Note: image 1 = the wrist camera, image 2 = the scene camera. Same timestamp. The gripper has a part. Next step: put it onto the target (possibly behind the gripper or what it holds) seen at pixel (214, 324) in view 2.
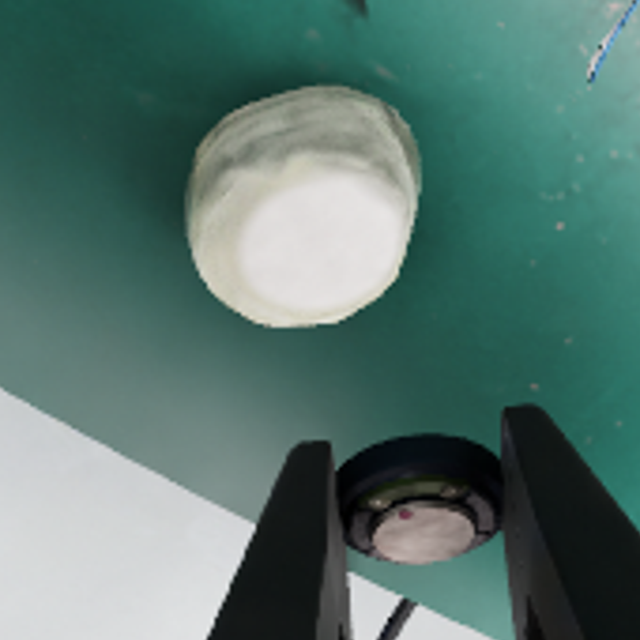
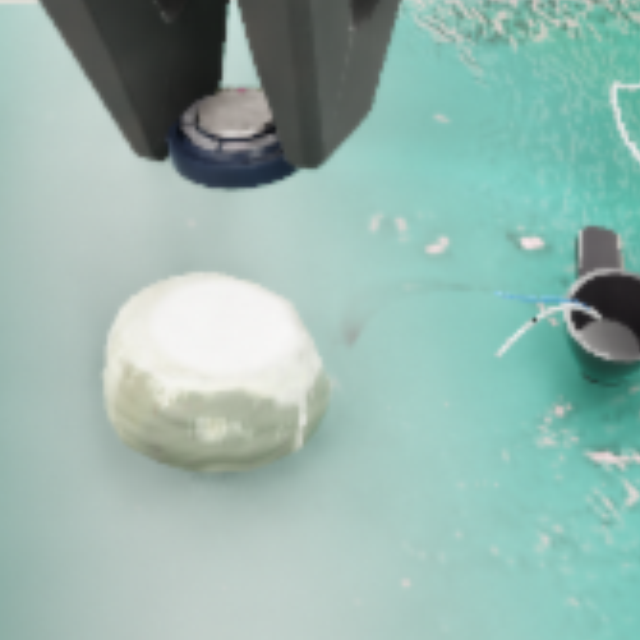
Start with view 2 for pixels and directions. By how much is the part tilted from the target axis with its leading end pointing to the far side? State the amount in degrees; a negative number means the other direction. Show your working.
If it were straight, the part would be seen about 55° from end-on
It's seen about 58° from end-on
Its back end leans 58 - 55 = 3° to the far side, so its leading end points to the near side
=> -3
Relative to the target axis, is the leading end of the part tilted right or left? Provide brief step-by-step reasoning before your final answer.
Leading end at (242, 149)
10 mm back along its center line: (233, 69)
If it were straight, that would be at (248, 71)
The difference has a component of 15.2 px left
At about 9.49 px/mm, that's 15.2 / 9.49 = 1.6 mm
Its back end leans asin(1.6 / 10) = 9° that way, so its leading end points right
=> Right
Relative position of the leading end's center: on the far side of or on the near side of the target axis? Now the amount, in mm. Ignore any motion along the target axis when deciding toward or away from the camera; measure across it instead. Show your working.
View 2: leading end at (242, 149), target at (214, 324)
View 1: leading end at (419, 489), target at (314, 254)
Let g be the gap along the axis, d the offset away from view 2's camera, and s the offset to the right in view 2
s ≈ 1.6 mm
In view 2 it looks 19.1 mm out along the axis: 0.77 g + 0.64 d = 19.1
In view 1 it looks 22.3 mm out along the axis: 0.64 g - 0.72 d - 0.25 s = 22.3
Solving: g = 29.3 mm, d = -5.5 mm
=> 5.5 mm to the near side
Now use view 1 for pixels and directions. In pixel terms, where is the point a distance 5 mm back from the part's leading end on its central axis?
(424, 536)
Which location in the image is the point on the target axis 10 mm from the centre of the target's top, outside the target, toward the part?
(331, 318)
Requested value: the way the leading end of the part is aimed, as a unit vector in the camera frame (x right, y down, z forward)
[-0.06, -0.70, 0.72]
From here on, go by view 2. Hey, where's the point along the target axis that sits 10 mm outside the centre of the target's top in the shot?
(219, 258)
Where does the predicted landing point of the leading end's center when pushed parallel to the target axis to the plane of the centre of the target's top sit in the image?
(226, 355)
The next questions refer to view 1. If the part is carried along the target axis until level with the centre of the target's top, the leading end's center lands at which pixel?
(352, 277)
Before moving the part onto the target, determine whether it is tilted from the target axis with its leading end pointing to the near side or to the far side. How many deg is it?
1 deg to the near side
